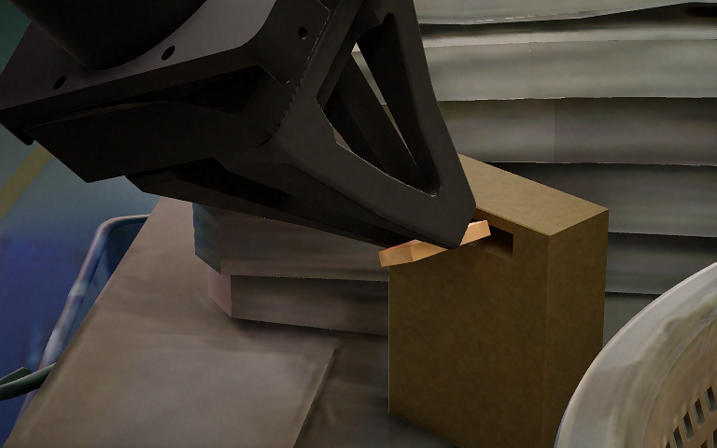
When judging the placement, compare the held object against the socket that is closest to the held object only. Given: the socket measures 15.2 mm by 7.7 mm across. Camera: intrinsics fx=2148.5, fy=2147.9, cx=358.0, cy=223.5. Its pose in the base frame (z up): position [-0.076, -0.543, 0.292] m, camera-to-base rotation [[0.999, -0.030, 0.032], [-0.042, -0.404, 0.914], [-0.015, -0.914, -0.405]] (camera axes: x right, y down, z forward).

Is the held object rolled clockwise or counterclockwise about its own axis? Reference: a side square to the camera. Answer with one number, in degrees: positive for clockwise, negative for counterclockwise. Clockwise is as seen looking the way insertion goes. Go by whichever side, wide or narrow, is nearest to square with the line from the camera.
6.6
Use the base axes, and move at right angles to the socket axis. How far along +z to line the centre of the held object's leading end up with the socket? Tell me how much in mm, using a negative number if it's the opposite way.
-2.4
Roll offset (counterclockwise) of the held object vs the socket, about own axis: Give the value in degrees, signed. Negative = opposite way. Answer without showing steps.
24.5
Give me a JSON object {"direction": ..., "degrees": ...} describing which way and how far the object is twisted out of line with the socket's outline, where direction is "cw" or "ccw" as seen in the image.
{"direction": "ccw", "degrees": 24.5}
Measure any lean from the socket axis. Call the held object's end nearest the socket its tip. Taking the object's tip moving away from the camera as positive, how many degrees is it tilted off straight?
3.3°
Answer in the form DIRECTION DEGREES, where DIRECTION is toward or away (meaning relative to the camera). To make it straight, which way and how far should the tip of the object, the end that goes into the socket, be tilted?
toward 3.3
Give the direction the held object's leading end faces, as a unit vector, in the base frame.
[0.73, 0.68, -0.08]
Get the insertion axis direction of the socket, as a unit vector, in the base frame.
[0.74, 0.67, 0.00]
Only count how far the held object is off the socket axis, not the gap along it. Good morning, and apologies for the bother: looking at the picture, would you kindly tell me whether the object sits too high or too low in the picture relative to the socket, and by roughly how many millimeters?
Too high, by 3.9 mm
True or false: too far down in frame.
False
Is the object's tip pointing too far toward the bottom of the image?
Yes
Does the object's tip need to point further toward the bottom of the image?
No
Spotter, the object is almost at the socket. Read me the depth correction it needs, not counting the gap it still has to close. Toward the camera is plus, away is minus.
+1.4 mm
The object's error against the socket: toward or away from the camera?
Away
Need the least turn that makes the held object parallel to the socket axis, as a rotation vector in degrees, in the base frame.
[3, -3, -1]
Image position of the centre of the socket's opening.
(490, 239)
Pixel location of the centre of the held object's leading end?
(472, 230)
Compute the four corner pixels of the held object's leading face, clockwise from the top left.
(455, 225), (487, 220), (490, 234), (458, 240)
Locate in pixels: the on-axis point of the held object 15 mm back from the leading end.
(432, 244)
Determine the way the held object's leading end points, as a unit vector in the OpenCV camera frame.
[0.70, -0.22, 0.68]
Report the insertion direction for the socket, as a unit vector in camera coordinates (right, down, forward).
[0.71, -0.29, 0.64]
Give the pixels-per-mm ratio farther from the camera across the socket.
2.7
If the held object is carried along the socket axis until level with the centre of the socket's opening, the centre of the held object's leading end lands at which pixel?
(480, 226)
